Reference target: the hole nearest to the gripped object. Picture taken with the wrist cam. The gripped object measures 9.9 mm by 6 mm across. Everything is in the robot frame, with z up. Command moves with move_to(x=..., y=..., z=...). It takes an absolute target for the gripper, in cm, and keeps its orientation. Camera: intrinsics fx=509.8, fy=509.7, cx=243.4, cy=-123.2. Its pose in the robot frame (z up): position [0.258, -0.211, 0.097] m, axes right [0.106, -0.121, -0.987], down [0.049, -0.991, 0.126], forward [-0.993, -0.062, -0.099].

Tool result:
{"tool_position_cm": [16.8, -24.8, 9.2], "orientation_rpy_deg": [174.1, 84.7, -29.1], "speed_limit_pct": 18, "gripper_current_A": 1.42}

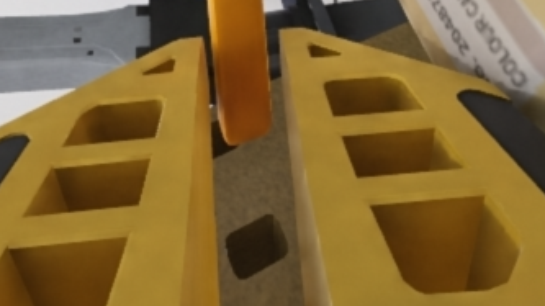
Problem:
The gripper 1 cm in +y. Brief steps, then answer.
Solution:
Now at [16.8, -24.8, 9.2]
Move by [0.0, 1.0, 0.0]
x: 16.8 + 0.0 = 16.8
y: -24.8 + 1.0 = -23.8
z: 9.2 + 0.0 = 9.2
Answer: move_to(x=16.8, y=-23.8, z=9.2)

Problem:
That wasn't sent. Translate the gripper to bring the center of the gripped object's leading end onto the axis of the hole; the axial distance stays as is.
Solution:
move_to(x=17.4, y=-25.1, z=9.2)
